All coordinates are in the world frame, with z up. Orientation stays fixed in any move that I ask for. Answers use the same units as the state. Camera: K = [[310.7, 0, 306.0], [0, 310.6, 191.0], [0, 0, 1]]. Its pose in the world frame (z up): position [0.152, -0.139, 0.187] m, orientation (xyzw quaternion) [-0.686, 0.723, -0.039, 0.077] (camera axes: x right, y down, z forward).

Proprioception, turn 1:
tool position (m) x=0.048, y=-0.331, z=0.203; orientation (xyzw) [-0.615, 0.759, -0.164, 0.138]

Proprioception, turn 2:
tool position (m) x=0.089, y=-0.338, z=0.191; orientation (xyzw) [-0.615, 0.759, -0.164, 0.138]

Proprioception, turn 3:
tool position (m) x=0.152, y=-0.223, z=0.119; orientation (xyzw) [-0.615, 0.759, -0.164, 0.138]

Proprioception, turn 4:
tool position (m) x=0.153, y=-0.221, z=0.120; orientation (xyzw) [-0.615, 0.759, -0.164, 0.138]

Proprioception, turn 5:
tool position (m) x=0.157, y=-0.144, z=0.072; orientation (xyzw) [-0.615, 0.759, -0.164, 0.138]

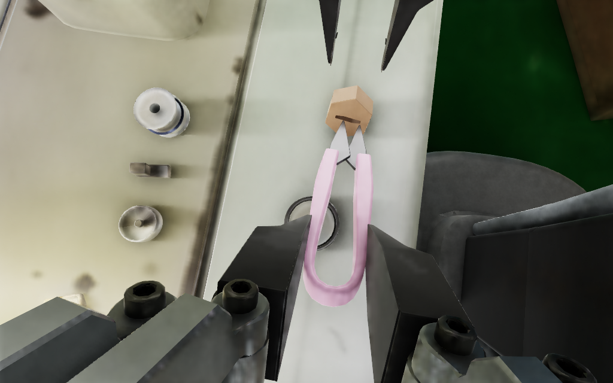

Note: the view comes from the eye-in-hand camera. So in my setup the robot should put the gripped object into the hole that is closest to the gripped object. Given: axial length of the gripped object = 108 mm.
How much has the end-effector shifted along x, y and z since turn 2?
x=0.068, y=0.194, z=-0.119
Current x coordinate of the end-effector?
0.157
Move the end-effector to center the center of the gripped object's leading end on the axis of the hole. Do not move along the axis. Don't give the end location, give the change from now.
x=0.001, y=0.002, z=0.000
